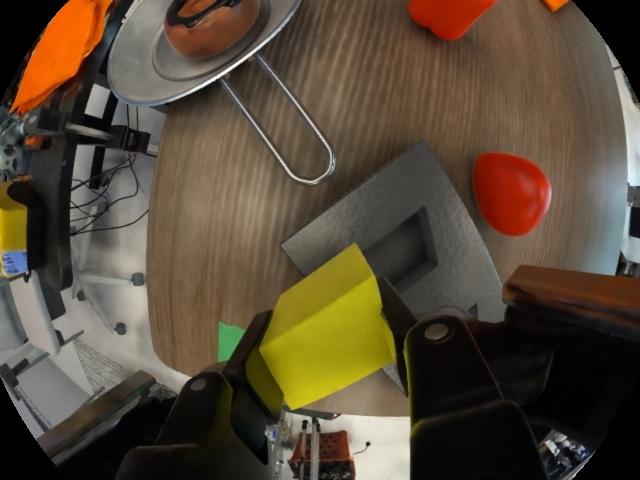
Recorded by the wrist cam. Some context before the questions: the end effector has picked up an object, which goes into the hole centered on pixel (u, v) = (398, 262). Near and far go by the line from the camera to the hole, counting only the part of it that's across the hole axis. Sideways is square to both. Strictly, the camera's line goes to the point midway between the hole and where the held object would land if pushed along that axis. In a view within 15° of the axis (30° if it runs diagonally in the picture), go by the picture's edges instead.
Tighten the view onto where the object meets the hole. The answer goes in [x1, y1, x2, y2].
[110, 80, 480, 450]
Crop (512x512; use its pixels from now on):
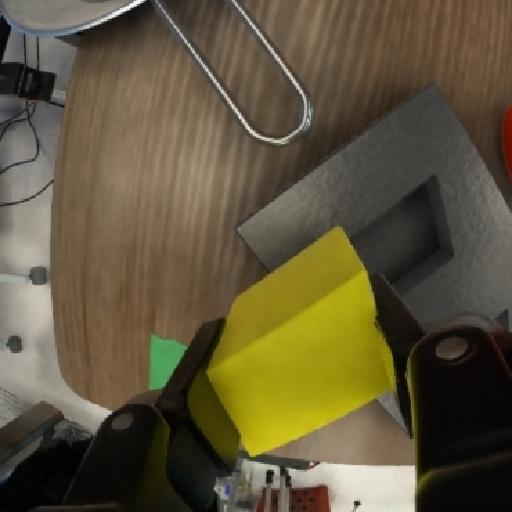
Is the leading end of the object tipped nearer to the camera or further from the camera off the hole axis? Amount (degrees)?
Nearer, 1°
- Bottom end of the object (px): (299, 303)
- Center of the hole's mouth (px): (399, 251)
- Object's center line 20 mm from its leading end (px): (299, 335)
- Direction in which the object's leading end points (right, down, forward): [0.03, -0.19, 0.98]
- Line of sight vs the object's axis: 25°
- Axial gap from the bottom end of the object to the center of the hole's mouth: 9 mm
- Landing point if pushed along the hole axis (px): (299, 292)
